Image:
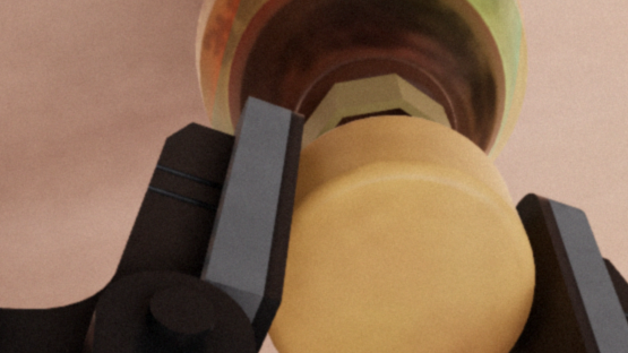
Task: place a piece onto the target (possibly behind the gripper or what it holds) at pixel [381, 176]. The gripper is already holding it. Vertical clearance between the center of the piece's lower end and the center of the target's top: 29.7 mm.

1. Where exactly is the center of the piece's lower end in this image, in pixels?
(388, 231)
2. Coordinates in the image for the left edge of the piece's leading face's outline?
(264, 254)
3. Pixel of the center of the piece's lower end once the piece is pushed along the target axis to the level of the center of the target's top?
(373, 145)
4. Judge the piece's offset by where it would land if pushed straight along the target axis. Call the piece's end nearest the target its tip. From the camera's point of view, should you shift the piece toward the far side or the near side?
The far side
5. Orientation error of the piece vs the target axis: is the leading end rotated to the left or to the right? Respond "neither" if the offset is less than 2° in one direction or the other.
neither
